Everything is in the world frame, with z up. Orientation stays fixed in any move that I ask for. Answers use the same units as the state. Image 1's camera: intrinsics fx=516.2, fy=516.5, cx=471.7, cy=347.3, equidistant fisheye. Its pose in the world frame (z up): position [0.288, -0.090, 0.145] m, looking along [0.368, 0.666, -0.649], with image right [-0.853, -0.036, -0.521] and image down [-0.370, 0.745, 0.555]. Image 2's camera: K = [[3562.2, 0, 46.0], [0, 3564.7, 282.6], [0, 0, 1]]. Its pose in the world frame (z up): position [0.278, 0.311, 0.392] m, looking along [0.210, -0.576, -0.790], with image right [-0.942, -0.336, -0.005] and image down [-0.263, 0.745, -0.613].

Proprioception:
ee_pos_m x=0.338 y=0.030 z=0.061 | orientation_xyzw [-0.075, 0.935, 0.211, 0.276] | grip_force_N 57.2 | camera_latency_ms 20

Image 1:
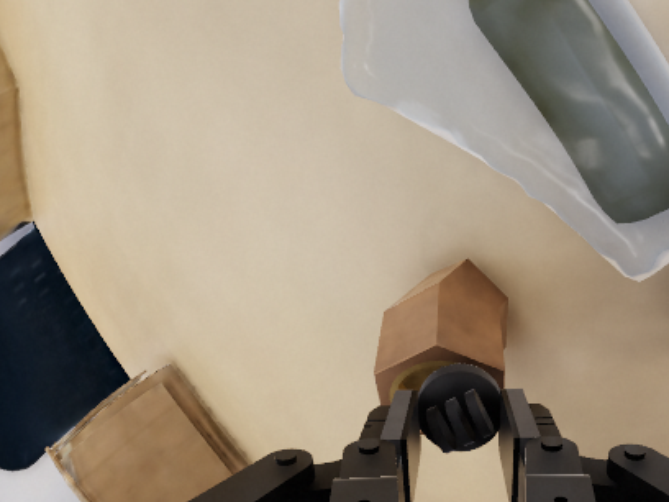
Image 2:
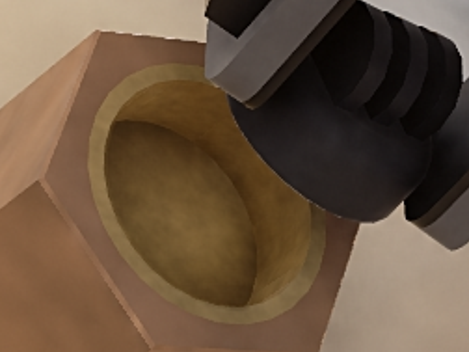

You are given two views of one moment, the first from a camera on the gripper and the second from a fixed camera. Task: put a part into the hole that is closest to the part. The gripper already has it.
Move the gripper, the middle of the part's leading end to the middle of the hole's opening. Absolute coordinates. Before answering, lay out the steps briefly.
Now at x=0.338 y=0.030 z=0.061
Move by x=0.010 y=0.008 z=-0.004
x: 0.338 + 0.010 = 0.348
y: 0.030 + 0.008 = 0.038
z: 0.061 - 0.004 = 0.057
=> x=0.348 y=0.038 z=0.057
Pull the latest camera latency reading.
20 ms
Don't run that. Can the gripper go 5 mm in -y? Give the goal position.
x=0.338 y=0.025 z=0.061
